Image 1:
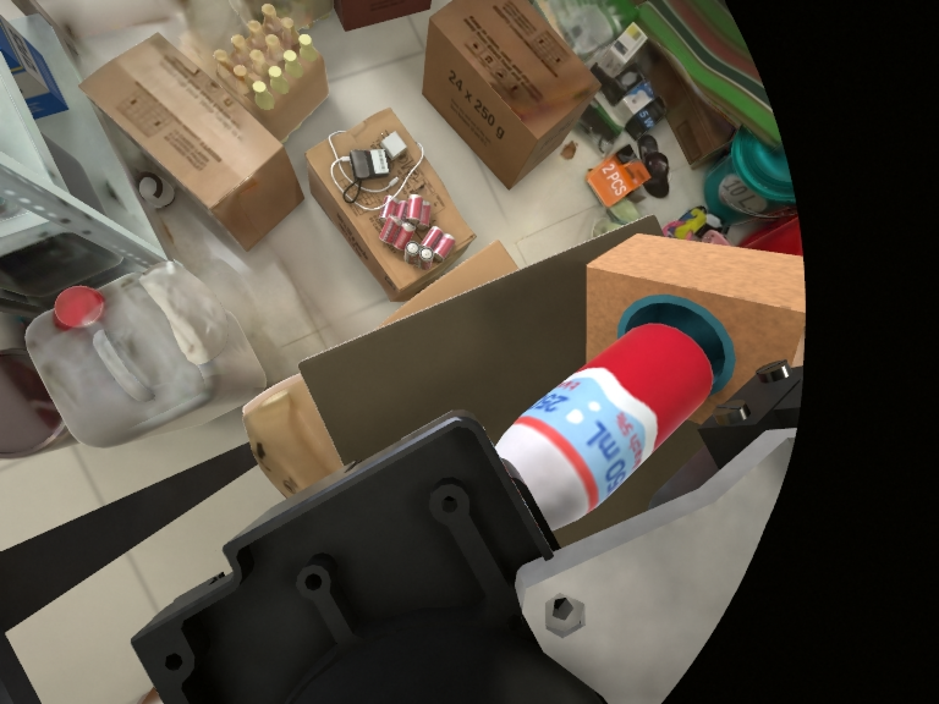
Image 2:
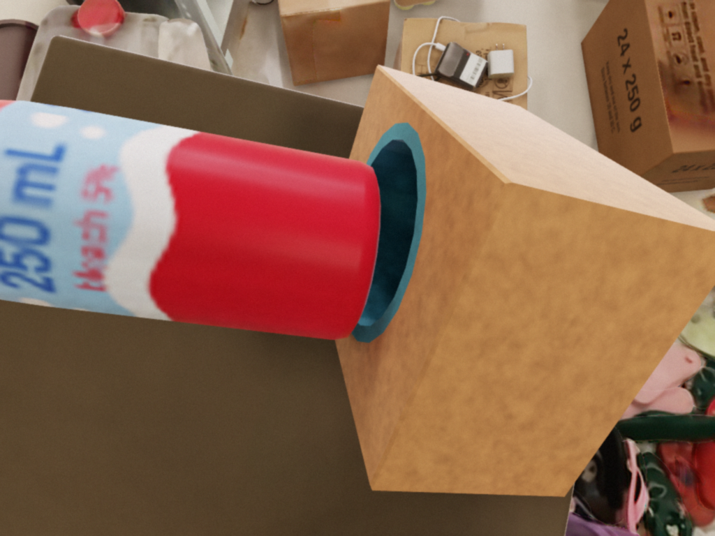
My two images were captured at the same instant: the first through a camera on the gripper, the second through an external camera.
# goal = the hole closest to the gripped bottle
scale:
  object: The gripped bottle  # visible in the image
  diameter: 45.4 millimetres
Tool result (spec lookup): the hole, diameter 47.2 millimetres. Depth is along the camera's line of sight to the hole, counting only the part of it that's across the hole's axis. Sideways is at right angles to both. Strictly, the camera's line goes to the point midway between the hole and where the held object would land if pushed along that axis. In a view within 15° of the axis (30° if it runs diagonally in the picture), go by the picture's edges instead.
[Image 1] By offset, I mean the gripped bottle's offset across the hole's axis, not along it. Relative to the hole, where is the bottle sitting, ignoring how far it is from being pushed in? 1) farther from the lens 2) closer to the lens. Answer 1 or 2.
1

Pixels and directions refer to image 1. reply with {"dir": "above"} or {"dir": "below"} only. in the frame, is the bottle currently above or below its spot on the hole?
{"dir": "below"}

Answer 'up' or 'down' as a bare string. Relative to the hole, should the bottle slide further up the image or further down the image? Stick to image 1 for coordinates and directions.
up

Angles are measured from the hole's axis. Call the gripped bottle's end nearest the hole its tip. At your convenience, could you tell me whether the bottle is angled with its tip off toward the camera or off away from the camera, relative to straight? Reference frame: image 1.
Toward

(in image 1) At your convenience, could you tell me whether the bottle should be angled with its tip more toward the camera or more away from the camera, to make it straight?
Away
